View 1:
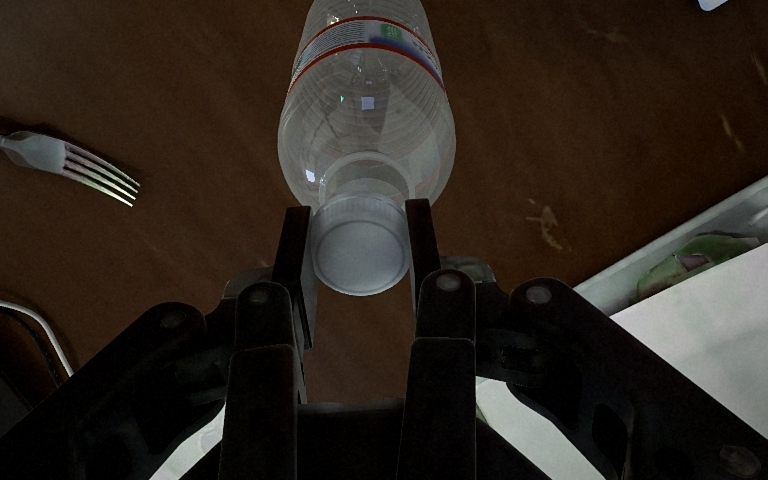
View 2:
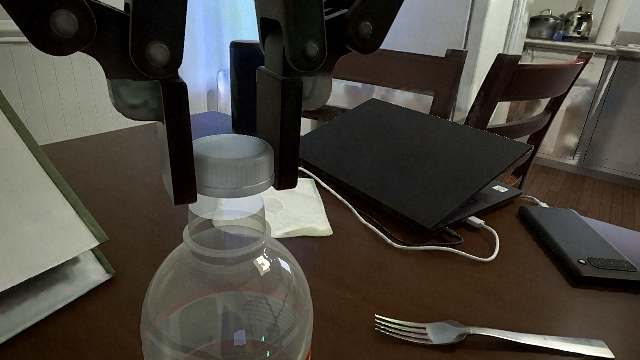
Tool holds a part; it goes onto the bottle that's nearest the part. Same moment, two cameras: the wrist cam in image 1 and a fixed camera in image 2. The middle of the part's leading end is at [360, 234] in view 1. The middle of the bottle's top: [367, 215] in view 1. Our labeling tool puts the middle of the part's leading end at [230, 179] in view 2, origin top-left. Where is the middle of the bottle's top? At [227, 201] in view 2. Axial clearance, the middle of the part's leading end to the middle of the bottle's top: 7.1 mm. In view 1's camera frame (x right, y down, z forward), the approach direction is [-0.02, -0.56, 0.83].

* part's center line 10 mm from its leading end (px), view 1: [360, 254]
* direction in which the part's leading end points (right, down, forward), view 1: [-0.02, -0.56, 0.83]
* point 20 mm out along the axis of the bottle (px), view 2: [225, 144]
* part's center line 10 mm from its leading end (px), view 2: [230, 151]
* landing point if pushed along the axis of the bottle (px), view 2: [231, 198]
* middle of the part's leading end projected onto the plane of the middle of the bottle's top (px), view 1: [361, 220]
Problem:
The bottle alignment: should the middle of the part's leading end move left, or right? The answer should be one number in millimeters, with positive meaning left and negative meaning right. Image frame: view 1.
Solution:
-2
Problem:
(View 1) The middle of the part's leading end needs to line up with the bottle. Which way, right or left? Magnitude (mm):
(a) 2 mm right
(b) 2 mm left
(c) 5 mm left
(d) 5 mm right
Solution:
a
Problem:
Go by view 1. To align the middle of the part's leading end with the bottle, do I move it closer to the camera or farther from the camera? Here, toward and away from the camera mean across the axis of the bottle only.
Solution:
closer
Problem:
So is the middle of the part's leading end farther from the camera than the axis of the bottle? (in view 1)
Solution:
yes
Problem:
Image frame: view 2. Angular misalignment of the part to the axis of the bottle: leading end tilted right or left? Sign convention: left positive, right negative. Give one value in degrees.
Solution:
0
